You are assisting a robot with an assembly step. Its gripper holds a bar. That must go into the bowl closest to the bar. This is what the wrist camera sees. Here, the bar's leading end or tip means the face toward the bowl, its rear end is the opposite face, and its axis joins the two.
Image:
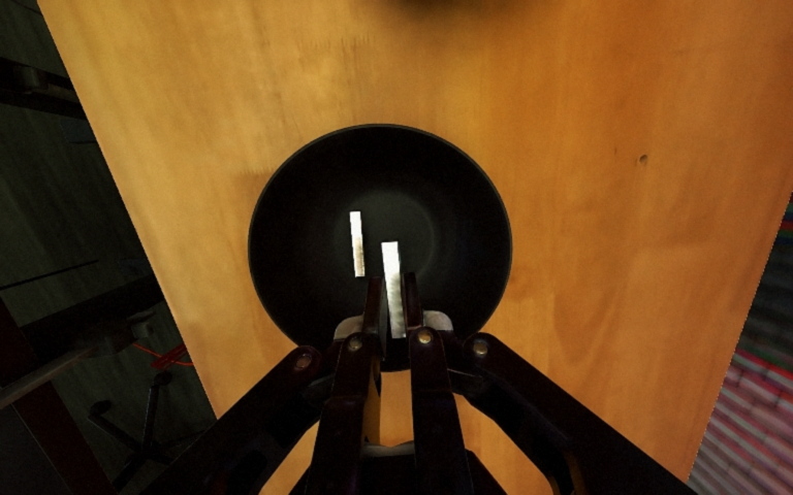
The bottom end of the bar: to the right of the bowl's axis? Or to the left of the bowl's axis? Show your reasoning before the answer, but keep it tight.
Leading end at (395, 284), bowl at (384, 267)
Gap along the axis ≈ 12.1 mm
Pushed straight in, it lands at (394, 276)
Its miss has a component of 10.2 px to the right
Scale that way ≈ 1.52 px/mm
Offset = 10.2 / 1.52 = 6.7 mm
Answer: Right
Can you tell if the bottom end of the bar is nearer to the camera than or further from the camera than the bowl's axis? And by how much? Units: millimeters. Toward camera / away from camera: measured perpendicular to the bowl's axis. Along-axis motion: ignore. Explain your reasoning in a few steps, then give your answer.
Leading end at (395, 284), bowl at (384, 267)
Gap along the axis ≈ 12.1 mm
Pushed straight in, it lands at (394, 276)
Its miss has a component of 9.8 px further from the camera
Scale that way ≈ 1.41 px/mm
Offset = 9.8 / 1.41 = 7.0 mm
Answer: Further, 7.0 mm
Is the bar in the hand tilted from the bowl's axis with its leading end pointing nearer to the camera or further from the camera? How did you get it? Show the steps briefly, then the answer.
If it were straight, the bar would be seen about 25° from end-on
It's seen about 18° from end-on
Its rear end leans 25 - 18 = 7° nearer to the camera, so its leading end points further from the camera
Answer: Further
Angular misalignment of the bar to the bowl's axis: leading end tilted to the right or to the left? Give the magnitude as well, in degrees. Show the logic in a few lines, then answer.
Leading end at (395, 284)
10 mm back along its center line: (395, 290)
If it were straight, that would be at (396, 292)
The difference has a component of 1.2 px to the left
At about 1.75 px/mm, that's 1.2 / 1.75 = 0.7 mm
Its rear end leans asin(0.7 / 10) = 4° that way, so its leading end points to the right
Answer: Right, 4°
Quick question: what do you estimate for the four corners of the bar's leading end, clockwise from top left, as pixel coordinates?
(383, 239), (398, 237), (407, 327), (392, 328)
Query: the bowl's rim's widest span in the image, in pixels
259 px
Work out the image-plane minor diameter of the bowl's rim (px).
242 px
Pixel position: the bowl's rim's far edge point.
(390, 371)
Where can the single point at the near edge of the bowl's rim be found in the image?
(375, 126)
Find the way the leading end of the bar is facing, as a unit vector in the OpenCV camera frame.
[0.02, -0.16, 0.99]
